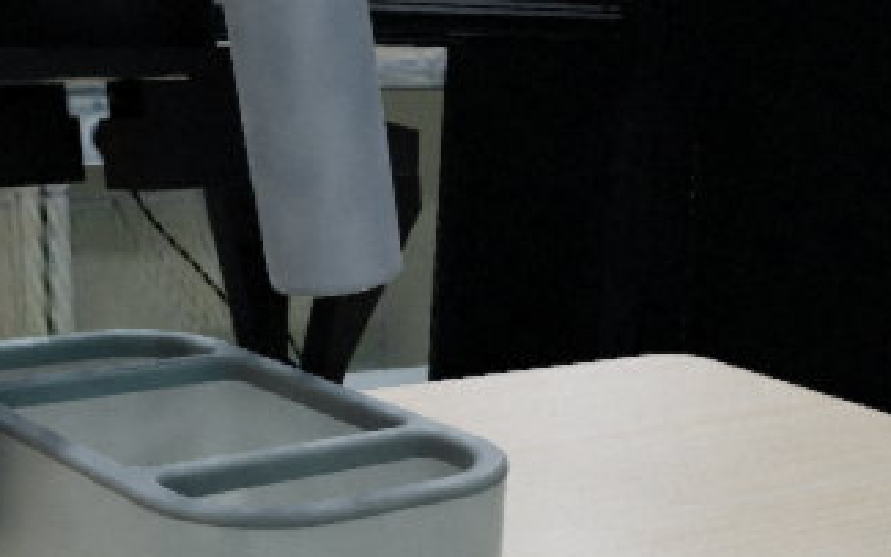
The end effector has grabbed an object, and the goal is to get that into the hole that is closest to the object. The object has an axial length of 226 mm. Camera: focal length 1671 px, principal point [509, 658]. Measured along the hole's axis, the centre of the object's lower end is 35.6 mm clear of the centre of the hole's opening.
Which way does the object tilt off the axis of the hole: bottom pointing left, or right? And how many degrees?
Right, 9 deg
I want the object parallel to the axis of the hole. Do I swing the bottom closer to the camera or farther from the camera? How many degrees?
Closer, 3 deg
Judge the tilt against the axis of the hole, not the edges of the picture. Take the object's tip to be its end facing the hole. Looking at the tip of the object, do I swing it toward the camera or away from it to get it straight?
Toward
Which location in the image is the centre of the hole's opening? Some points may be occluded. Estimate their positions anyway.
[338, 468]
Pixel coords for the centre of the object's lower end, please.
[337, 281]
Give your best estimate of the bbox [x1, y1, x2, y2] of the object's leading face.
[272, 263, 402, 299]
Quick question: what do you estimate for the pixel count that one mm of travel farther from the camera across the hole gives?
1.5
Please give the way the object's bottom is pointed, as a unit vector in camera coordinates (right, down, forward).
[0.10, 0.89, 0.45]
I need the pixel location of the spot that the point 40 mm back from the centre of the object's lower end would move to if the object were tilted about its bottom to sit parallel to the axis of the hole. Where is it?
[339, 48]
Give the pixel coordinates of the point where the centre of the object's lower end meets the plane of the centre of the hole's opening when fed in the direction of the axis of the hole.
[336, 468]
